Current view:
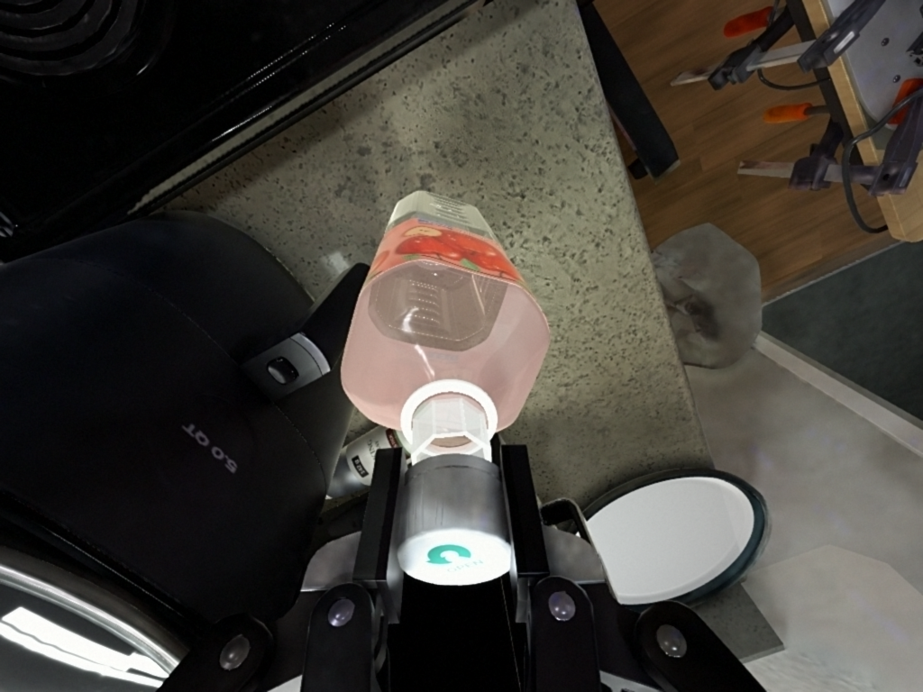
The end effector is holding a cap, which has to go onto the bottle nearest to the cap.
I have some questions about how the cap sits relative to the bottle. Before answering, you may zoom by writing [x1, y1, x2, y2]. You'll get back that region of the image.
[360, 380, 600, 620]
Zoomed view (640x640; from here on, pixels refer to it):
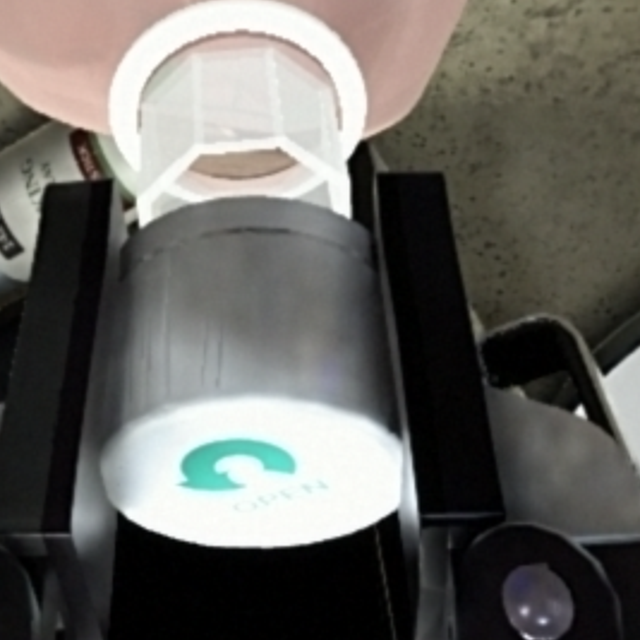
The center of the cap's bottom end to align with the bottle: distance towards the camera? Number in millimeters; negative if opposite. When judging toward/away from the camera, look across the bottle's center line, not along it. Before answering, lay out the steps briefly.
Leading end at (253, 285), bottle at (246, 225)
Gap along the axis ≈ 5.2 mm
Pushed straight on, it lands at (250, 250)
Its miss has a component of 25.9 px farther from the camera
Scale that way ≈ 6.74 px/mm
Offset = 25.9 / 6.74 = 3.8 mm
Final answer: 3.8
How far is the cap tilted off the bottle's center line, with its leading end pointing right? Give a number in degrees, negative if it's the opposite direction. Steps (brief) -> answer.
Leading end at (253, 285)
20 mm back along its center line: (253, 472)
If it were straight, that would be at (267, 448)
The difference has a component of 16.3 px left
At about 10.66 px/mm, that's 16.3 / 10.66 = 1.5 mm
Its tail end leans asin(1.5 / 20) = 4° that way, so its leading end points right
Final answer: 4
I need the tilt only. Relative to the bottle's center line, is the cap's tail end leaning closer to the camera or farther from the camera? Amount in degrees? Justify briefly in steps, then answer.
If it were straight, the cap would be seen about 46° from end-on
It's seen about 56° from end-on
Its tail end leans 56 - 46 = 10° farther from the camera, so its leading end points closer to the camera
Final answer: 10° farther
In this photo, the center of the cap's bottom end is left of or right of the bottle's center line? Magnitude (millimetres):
0.2 mm right
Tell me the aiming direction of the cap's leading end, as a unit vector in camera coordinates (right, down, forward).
[-0.01, -0.61, 0.79]
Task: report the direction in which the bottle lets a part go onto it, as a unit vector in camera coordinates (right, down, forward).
[-0.08, -0.45, 0.89]
